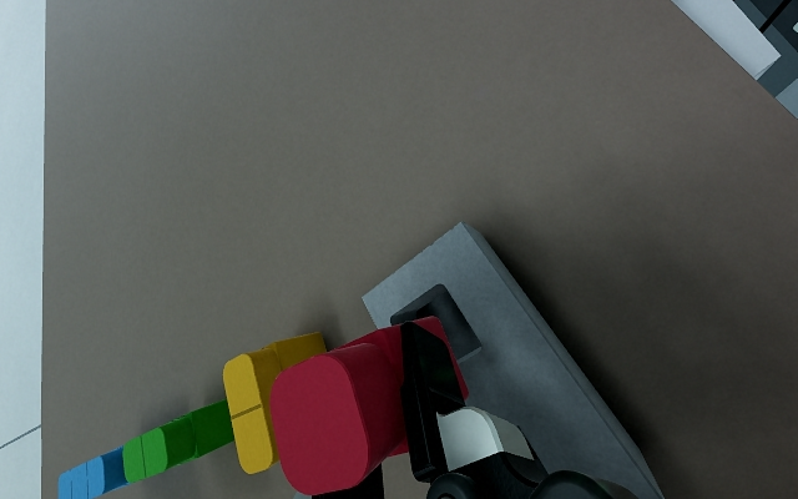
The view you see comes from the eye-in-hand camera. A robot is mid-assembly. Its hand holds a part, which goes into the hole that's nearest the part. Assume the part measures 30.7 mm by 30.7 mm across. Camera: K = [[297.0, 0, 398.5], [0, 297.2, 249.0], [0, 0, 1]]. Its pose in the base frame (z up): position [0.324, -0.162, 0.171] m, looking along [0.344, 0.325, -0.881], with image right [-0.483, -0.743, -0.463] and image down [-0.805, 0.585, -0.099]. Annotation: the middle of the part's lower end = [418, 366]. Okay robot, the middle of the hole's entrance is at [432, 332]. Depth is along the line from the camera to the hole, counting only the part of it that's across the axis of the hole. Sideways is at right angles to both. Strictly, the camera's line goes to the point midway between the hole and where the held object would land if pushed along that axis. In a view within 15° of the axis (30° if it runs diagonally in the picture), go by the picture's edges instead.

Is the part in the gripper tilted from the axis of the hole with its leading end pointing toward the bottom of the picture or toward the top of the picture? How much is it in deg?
1° down

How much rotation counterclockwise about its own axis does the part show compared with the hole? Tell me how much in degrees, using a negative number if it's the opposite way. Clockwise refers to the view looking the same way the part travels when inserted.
-9

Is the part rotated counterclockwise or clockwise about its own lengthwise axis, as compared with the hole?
clockwise

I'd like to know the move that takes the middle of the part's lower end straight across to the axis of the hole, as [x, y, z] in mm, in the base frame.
[9.3, -3.7, 0.0]

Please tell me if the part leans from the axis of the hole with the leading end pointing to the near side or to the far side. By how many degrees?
0°

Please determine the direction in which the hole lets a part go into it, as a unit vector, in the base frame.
[0.00, 0.00, -1.00]

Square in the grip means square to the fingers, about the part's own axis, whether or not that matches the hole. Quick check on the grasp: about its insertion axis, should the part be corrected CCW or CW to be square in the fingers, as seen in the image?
CCW

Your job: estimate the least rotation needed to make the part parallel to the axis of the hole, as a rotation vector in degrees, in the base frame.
[0, -1, 0]

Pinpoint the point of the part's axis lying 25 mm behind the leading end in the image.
[384, 385]

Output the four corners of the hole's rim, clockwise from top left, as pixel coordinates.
[387, 318], [441, 280], [484, 348], [422, 384]

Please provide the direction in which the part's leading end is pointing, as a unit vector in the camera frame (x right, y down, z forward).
[0.47, 0.12, 0.87]

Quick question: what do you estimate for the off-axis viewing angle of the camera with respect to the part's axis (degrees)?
28

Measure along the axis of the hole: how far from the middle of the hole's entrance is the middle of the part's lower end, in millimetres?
19 mm

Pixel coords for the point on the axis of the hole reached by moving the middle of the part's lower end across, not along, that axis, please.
[413, 339]

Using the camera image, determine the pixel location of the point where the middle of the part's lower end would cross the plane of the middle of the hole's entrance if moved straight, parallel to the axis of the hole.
[436, 355]

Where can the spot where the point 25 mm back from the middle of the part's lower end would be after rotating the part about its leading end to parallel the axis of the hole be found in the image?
[385, 387]
